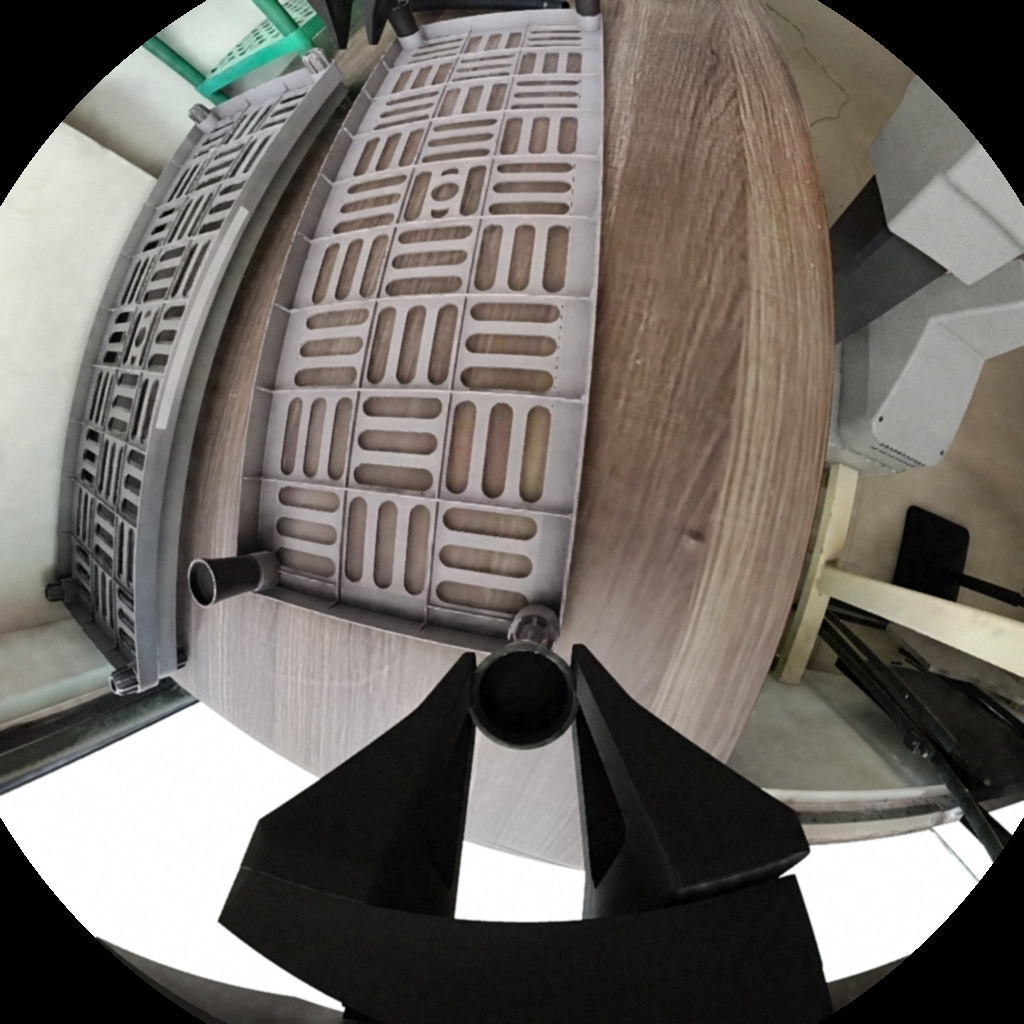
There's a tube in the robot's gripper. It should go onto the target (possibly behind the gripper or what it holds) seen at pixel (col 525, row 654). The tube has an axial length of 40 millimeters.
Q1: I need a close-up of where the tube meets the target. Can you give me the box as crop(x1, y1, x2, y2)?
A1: crop(390, 520, 660, 790)
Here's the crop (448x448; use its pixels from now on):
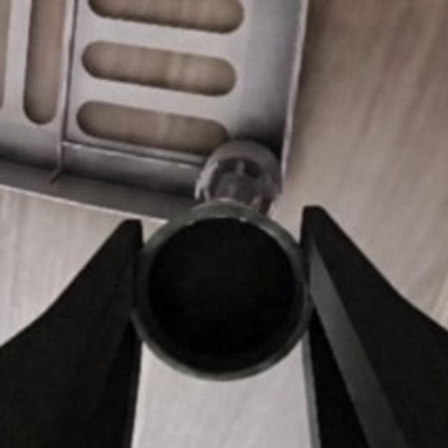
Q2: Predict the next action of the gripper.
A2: Tilt the tube's tail end 3° left and 16° away from the camera, pivoting on its leading end. Shift the tube 0.0016 m left and 0.0079 m away from the camera. Then push it straight on.
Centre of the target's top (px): [225, 223]
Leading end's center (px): [222, 253]
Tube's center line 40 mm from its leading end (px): [221, 297]
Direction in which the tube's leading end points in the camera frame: [0.03, 0.22, 0.97]
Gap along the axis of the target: 0.0345 m
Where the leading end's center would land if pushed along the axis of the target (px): [241, 199]
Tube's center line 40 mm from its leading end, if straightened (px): [183, 354]
